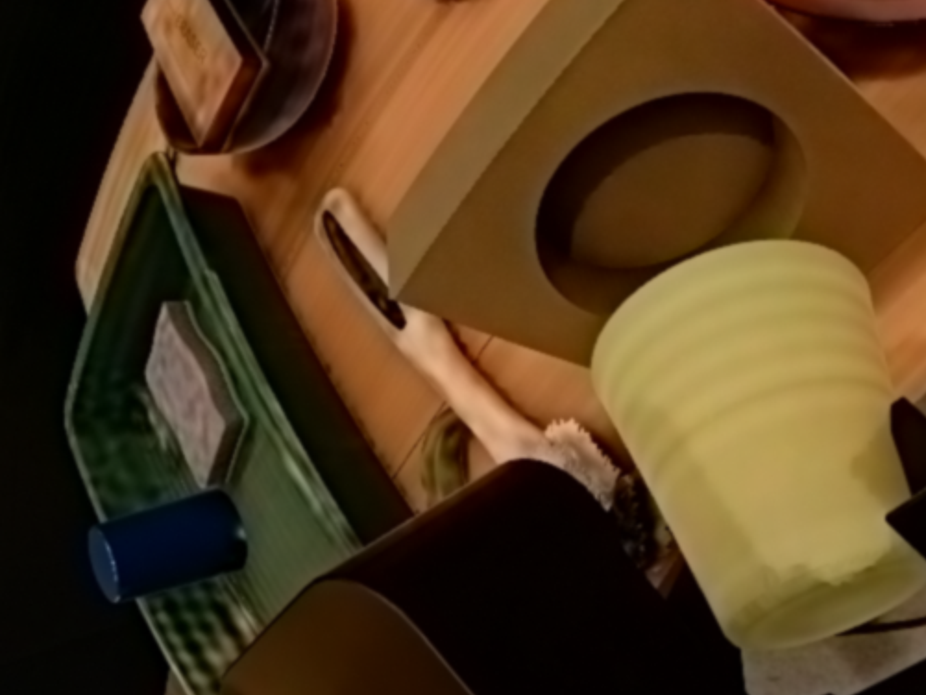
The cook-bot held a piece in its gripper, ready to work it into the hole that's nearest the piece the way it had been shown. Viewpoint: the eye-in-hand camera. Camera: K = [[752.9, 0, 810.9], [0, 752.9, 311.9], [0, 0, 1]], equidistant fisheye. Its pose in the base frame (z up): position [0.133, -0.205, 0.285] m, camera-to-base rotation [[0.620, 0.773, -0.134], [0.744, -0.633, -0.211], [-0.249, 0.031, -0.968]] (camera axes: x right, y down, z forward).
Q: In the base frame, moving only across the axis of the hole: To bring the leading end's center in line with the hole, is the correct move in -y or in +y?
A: +y
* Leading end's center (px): (734, 346)
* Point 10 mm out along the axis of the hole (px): (687, 240)
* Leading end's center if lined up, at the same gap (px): (717, 300)

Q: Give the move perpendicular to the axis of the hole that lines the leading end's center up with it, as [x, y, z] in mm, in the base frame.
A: [-9.0, 9.3, 16.1]

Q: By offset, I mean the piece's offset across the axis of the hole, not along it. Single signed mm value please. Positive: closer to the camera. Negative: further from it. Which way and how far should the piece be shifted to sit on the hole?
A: 20.6

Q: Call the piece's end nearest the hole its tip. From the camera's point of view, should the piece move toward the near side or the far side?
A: Toward the near side.
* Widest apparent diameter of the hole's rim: 286 px
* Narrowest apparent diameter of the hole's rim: 211 px

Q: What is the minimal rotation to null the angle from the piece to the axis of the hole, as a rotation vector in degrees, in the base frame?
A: [-2, 1, 4]
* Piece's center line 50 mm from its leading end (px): (797, 505)
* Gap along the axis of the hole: 3.38 cm
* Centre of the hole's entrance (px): (676, 218)

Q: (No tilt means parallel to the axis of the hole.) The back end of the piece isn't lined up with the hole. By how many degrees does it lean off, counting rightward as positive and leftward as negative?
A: -5°

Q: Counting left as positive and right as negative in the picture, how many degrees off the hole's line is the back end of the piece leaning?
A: 5°
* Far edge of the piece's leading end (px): (768, 411)

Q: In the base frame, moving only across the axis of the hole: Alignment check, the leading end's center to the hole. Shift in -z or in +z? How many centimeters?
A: +z, 1.61 cm
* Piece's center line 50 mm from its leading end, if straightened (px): (811, 497)
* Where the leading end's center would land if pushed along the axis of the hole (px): (694, 265)
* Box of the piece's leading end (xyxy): [590, 238, 869, 430]
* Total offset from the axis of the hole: 2.07 cm
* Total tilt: 5 degrees
